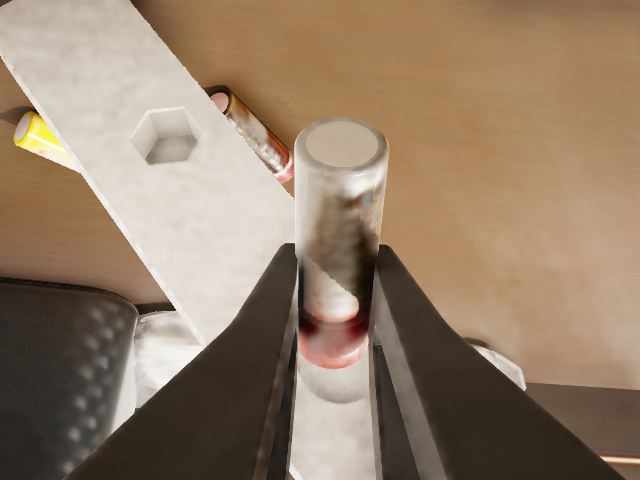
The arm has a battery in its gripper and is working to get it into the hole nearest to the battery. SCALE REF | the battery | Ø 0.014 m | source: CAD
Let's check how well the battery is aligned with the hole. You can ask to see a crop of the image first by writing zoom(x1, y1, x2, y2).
zoom(180, 80, 540, 440)
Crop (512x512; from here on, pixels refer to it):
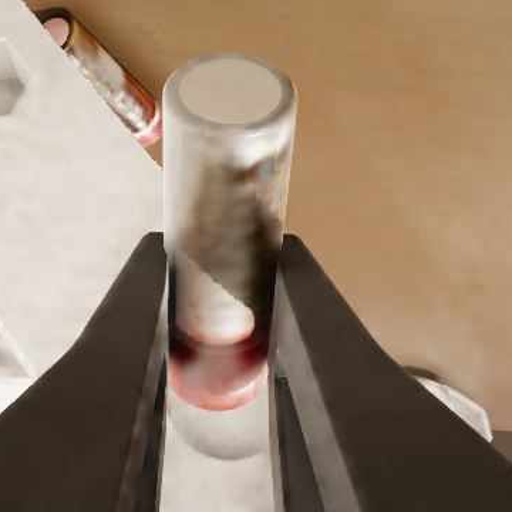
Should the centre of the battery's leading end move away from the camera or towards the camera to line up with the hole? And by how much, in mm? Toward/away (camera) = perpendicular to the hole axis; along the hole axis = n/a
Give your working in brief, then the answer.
Leading end at (216, 375), hole at (228, 398)
Gap along the axis ≈ 17.1 mm
Pushed straight in, it lands at (215, 407)
Its miss has a component of 10.0 px towards the camera
Scale that way ≈ 6.38 px/mm
Offset = 10.0 / 6.38 = 1.6 mm
=> away, 1.6 mm
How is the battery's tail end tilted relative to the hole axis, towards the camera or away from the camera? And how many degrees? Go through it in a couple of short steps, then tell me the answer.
Leading end at (216, 375)
50 mm back along its center line: (230, 91)
If it were straight, that would be at (217, 221)
The difference has a component of 143.7 px away from the camera
At about 8.83 px/mm, that's 143.7 / 8.83 = 16.3 mm
Its tail end leans asin(16.3 / 50) = 19° that way, so its leading end points towards the camera
=> away, 19 degrees
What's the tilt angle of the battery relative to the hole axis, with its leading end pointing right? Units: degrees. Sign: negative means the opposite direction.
-1
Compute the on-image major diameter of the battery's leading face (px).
100 px
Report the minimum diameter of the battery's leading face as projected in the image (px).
81 px
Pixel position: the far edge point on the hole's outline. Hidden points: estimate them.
(230, 339)
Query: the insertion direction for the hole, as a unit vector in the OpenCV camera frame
[0.01, 0.42, 0.91]
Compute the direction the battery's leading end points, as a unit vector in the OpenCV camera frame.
[-0.02, 0.69, 0.72]
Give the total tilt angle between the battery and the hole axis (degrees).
19 degrees
